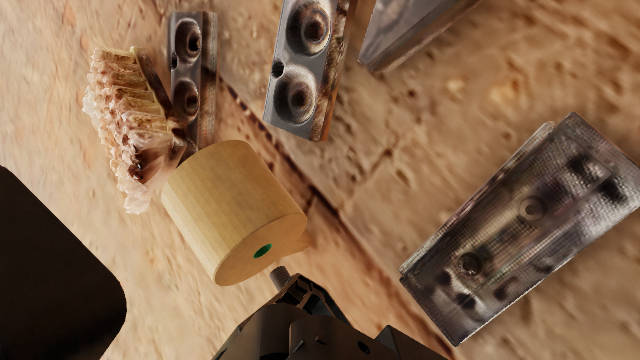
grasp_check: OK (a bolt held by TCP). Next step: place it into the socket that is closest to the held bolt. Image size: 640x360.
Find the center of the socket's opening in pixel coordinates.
(262, 251)
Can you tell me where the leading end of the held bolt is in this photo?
(276, 270)
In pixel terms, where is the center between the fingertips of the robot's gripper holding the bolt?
(293, 302)
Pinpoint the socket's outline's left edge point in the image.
(254, 257)
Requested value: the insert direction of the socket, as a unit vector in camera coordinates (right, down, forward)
[-0.60, -0.71, 0.36]
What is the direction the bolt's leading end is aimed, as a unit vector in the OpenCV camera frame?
[-0.53, -0.76, 0.38]
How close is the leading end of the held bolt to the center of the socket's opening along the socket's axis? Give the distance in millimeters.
8.1 mm
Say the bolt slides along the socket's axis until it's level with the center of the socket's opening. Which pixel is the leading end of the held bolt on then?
(264, 253)
